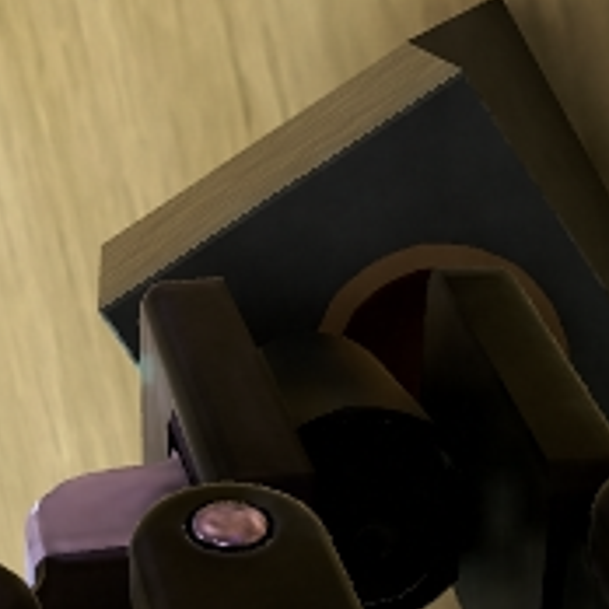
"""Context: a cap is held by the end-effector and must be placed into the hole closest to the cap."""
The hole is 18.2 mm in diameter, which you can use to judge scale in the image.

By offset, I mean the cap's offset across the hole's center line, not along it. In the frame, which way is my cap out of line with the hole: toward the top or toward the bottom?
bottom
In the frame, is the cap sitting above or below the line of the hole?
Below
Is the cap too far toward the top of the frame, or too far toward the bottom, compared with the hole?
Too far toward the bottom
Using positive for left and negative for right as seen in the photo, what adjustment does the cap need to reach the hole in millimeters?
-11.8 mm
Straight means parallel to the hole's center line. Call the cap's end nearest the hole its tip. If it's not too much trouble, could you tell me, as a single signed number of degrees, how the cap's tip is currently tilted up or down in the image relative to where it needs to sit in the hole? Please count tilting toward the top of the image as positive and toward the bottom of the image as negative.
+6.7°
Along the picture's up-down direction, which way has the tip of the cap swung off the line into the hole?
Upward
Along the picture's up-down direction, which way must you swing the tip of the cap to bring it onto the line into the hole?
Downward
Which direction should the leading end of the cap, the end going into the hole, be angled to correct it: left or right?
right
